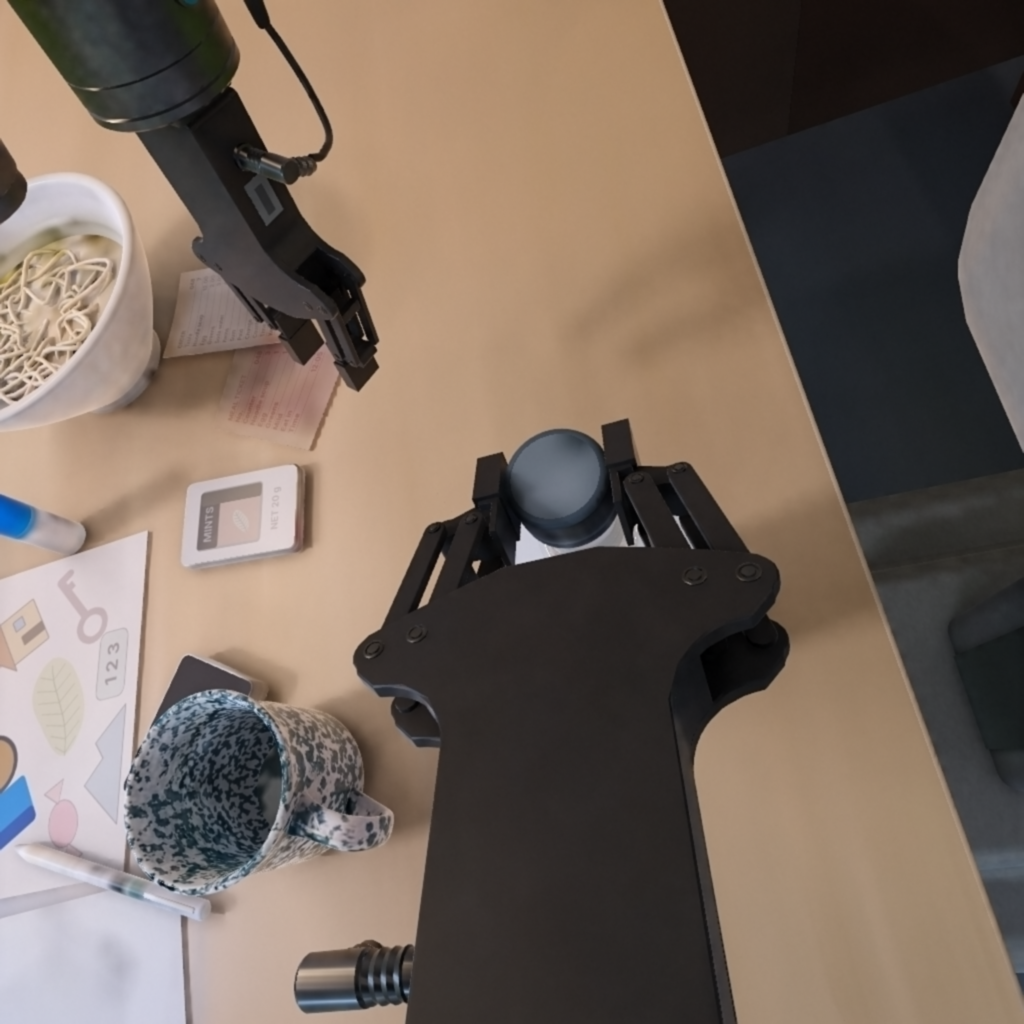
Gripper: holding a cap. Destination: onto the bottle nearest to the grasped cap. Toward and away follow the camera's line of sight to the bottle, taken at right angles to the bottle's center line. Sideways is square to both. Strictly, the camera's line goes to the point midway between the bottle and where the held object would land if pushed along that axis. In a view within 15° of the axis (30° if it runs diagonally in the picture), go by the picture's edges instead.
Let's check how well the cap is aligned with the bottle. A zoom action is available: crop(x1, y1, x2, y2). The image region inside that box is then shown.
crop(480, 390, 660, 570)
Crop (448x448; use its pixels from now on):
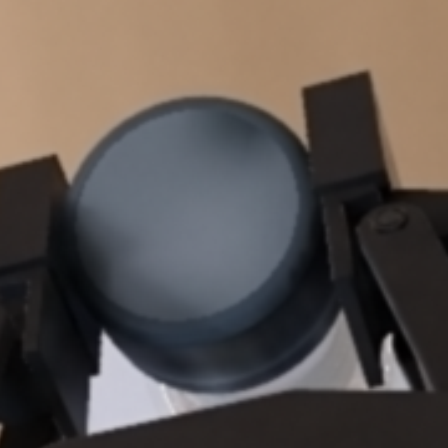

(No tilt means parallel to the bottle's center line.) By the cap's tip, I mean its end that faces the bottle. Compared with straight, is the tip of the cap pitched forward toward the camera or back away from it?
The tip is pitched forward toward the camera.

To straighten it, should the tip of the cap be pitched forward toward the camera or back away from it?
The tip should be pitched back away from the camera.

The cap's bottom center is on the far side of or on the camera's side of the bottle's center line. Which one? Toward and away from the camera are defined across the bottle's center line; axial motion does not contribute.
far side

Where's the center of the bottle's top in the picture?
(244, 307)

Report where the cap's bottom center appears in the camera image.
(223, 272)

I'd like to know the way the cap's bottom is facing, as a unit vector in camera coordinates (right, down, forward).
[0.31, 0.35, 0.88]

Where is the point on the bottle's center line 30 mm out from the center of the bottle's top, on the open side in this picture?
(193, 216)

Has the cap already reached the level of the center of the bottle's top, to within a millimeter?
no
